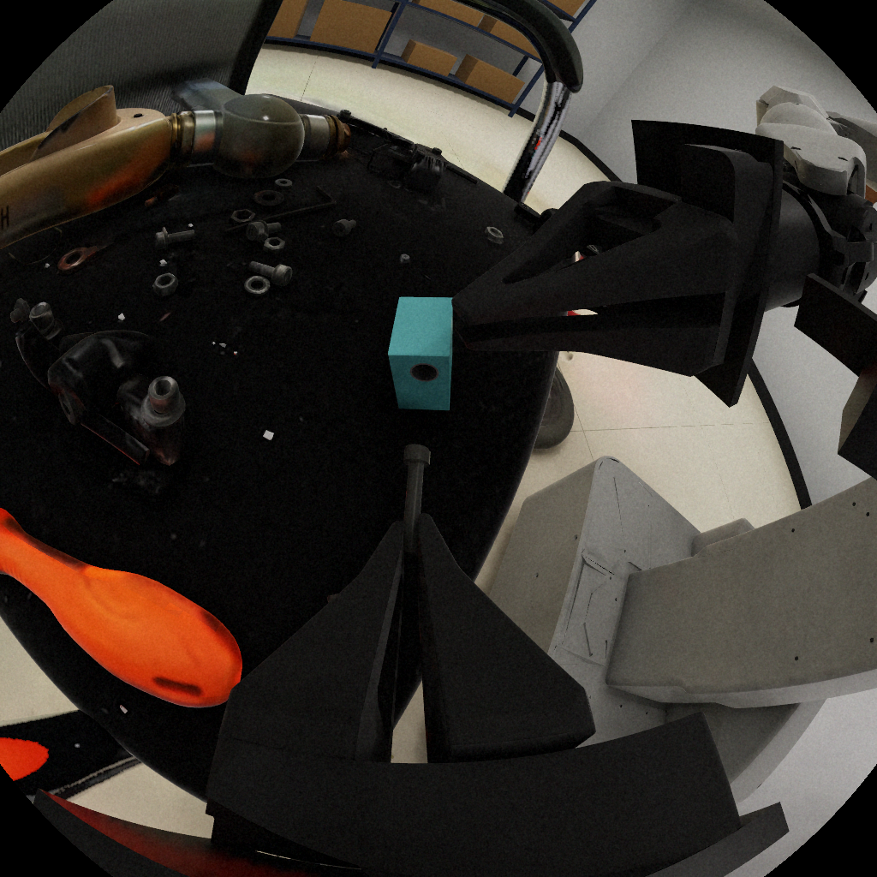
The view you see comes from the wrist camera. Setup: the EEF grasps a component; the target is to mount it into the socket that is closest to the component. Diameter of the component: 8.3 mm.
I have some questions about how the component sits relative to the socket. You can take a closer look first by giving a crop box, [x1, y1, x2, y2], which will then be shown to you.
[320, 340, 560, 580]
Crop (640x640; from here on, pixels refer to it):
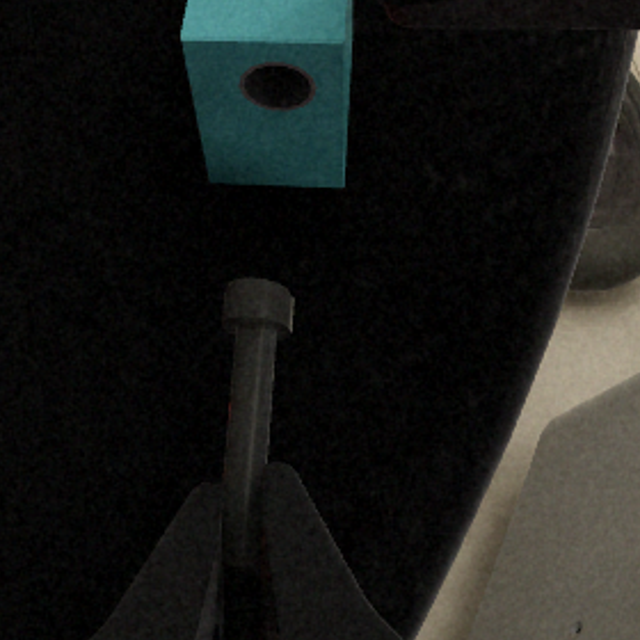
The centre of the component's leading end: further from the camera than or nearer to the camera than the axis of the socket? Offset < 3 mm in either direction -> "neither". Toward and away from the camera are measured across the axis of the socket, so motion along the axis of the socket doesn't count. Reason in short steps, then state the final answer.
Leading end at (260, 288), socket at (277, 87)
Gap along the axis ≈ 30.4 mm
Pushed straight in, it lands at (280, 88)
Its miss has a component of 0.7 px further from the camera
Scale that way ≈ 4.65 px/mm
Offset = 0.7 / 4.65 = 0.2 mm
Answer: neither
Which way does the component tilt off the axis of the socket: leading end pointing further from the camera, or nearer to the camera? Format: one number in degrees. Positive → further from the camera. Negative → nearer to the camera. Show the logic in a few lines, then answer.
Leading end at (260, 288)
30 mm back along its center line: (236, 541)
If it were straight, that would be at (236, 537)
The difference has a component of 5.2 px further from the camera
At about 2.05 px/mm, that's 5.2 / 2.05 = 2.5 mm
Its back end leans asin(2.5 / 30) = 5° that way, so its leading end points nearer to the camera
Answer: -5
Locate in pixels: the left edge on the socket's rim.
(243, 83)
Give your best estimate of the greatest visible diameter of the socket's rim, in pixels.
68 px
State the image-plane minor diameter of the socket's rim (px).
42 px
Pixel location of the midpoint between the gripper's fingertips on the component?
(243, 512)
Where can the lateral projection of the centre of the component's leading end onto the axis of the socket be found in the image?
(256, 288)
